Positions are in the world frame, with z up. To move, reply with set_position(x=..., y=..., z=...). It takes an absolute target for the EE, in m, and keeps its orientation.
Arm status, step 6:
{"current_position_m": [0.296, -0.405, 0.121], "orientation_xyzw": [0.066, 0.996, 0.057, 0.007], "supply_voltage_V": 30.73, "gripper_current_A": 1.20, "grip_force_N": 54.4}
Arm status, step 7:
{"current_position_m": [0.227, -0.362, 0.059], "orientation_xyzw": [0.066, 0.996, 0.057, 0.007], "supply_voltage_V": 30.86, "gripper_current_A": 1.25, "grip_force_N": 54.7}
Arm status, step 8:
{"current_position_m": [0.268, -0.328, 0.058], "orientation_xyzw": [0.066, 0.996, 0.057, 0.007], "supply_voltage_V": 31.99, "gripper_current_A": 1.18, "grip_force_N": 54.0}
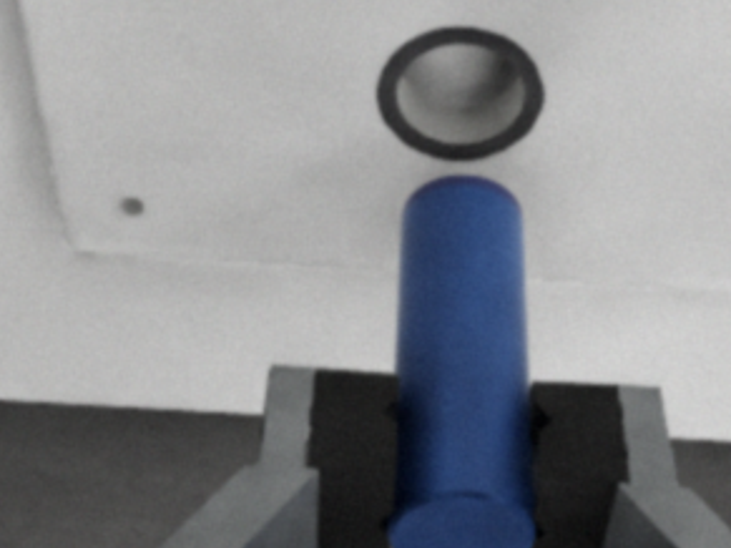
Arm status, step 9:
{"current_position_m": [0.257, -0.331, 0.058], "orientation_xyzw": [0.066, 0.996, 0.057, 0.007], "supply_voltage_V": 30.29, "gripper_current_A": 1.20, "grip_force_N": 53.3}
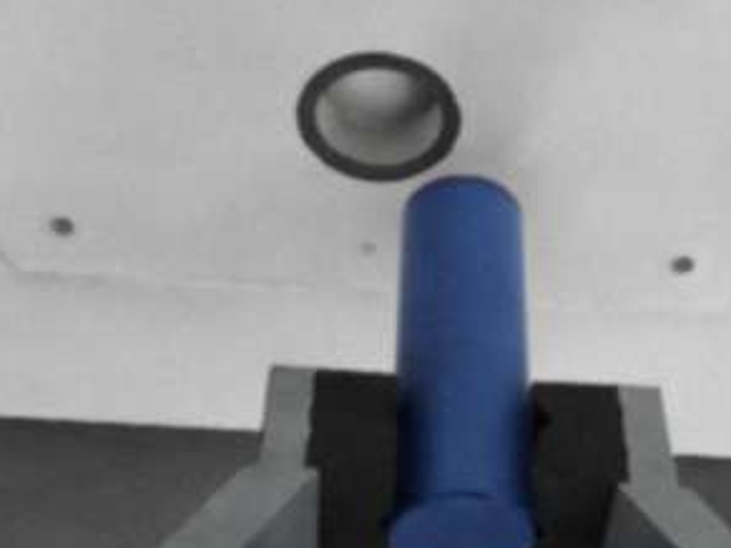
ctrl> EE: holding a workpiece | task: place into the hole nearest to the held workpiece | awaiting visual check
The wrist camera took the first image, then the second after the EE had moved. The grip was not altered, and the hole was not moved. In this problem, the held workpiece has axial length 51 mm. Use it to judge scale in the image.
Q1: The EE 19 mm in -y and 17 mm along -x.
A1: set_position(x=0.240, y=-0.350, z=0.058)

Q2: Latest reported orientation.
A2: [0.066, 0.996, 0.057, 0.007]
